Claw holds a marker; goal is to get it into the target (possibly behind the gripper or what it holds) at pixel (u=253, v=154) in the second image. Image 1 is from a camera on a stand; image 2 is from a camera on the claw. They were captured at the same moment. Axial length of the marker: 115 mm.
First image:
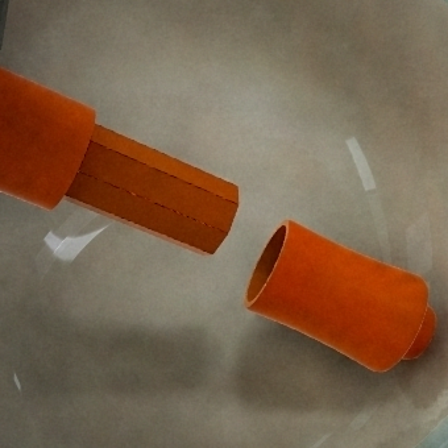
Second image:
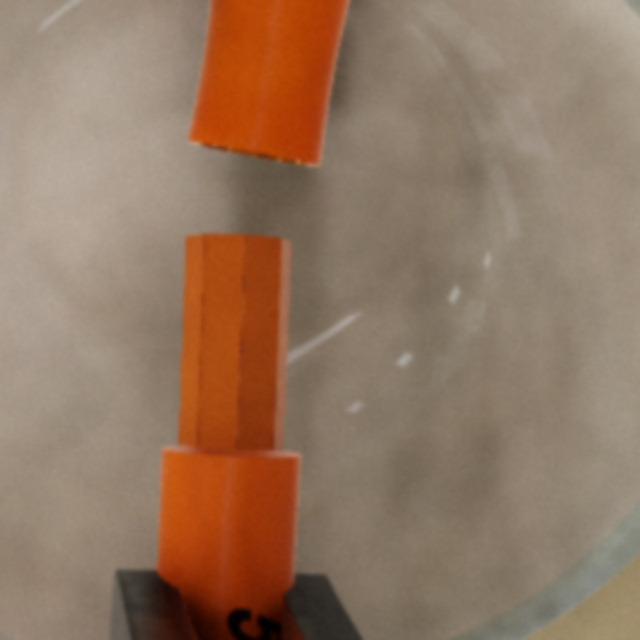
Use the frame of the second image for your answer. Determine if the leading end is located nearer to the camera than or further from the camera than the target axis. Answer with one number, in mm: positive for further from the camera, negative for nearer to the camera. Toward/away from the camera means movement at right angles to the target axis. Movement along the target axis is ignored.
-5

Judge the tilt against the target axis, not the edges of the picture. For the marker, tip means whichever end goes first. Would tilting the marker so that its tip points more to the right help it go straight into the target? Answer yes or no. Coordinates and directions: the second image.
yes

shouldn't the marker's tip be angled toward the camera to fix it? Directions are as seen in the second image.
yes

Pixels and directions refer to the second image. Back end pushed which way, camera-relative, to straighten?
Away from the camera.
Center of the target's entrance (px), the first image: [266, 263]
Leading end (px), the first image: [220, 220]
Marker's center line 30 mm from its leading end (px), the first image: [53, 150]
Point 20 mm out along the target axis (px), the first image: [162, 215]
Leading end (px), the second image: [238, 238]
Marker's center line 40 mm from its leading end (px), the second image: [225, 551]
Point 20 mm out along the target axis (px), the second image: [226, 303]
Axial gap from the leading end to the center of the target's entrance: 11 mm
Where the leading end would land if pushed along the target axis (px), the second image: [253, 152]
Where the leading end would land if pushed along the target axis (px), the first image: [278, 248]
